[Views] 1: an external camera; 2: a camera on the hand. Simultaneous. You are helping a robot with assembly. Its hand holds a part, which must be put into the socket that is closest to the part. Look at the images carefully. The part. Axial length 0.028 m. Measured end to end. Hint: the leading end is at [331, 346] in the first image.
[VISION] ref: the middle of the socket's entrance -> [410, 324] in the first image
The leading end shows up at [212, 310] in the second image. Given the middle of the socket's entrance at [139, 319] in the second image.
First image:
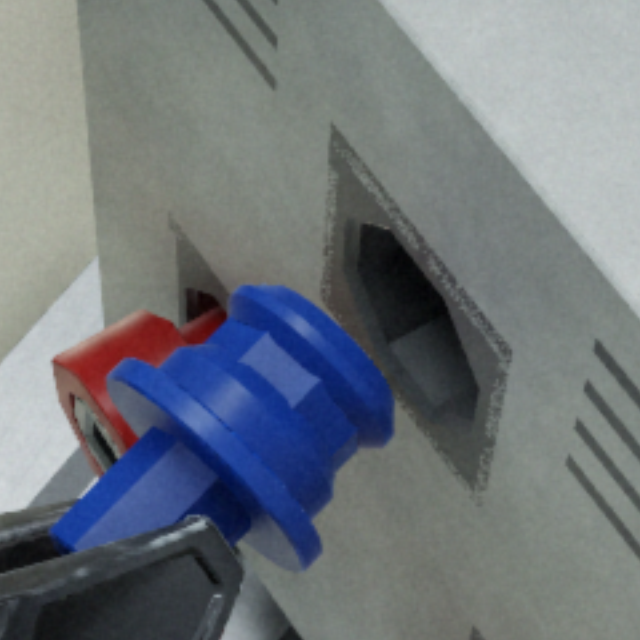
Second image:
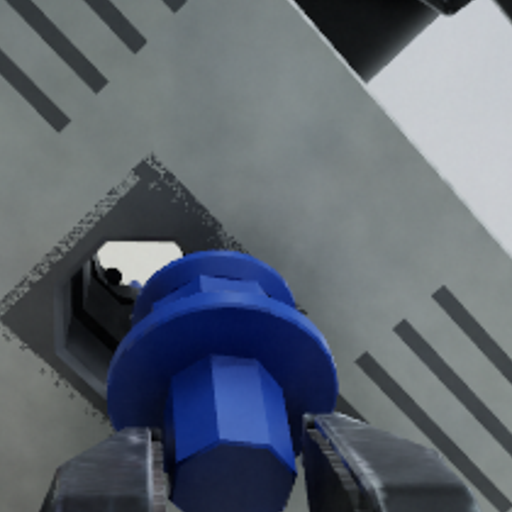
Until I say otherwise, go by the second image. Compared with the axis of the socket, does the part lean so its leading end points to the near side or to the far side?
Near side
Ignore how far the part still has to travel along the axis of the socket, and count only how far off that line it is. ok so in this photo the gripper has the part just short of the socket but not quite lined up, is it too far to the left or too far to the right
too far to the right
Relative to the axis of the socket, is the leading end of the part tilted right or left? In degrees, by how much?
Left, 0.7°
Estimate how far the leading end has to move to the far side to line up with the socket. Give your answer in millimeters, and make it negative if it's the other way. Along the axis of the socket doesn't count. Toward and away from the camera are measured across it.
4.0
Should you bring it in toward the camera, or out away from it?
Out away from it
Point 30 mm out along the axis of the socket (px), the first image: [118, 484]
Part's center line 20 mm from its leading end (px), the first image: [164, 515]
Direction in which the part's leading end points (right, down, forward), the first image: [0.69, -0.70, 0.17]
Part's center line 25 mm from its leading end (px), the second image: [230, 466]
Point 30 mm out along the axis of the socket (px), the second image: [135, 420]
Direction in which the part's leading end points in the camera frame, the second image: [-0.04, -0.65, 0.76]
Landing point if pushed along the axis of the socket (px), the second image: [208, 283]
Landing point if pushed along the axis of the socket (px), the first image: [433, 290]
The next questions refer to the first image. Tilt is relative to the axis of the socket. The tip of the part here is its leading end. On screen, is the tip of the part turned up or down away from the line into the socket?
up
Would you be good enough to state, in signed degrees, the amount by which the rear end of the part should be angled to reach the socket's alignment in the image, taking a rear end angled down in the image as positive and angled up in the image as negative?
-16.3°
